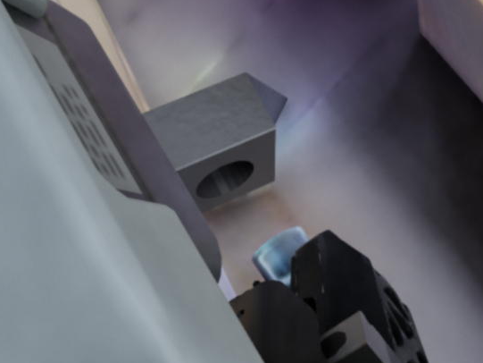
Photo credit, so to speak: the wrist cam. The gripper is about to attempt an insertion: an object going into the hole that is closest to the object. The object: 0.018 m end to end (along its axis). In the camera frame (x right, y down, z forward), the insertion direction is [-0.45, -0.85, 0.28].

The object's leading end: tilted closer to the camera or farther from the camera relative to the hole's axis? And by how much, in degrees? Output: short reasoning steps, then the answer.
Leading end at [276, 244]
10 mm back along its center line: [296, 272]
If it were straight, that would be at [292, 274]
The difference has a component of 0.1 px closer to the camera
At about 0.85 px/mm, that's 0.1 / 0.85 = 0.1 mm
Its tail end leans asin(0.1 / 10) = 1° that way, so its leading end points farther from the camera
Final answer: 1° farther
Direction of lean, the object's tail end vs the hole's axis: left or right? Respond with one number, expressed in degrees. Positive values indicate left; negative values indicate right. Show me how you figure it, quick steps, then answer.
Leading end at [276, 244]
10 mm back along its center line: [296, 272]
If it were straight, that would be at [292, 274]
The difference has a component of 4.2 px right
At about 3.51 px/mm, that's 4.2 / 3.51 = 1.2 mm
Its tail end leans asin(1.2 / 10) = 7° that way, so its leading end points left
Final answer: -7
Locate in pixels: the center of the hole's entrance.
[225, 180]
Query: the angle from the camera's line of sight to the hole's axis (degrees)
65
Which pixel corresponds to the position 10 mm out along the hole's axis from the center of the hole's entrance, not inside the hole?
[239, 207]
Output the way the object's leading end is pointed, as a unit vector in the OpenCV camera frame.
[-0.56, -0.78, 0.28]
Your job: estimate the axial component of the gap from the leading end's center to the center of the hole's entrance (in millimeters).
25.7
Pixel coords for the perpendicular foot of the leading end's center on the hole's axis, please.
[262, 252]
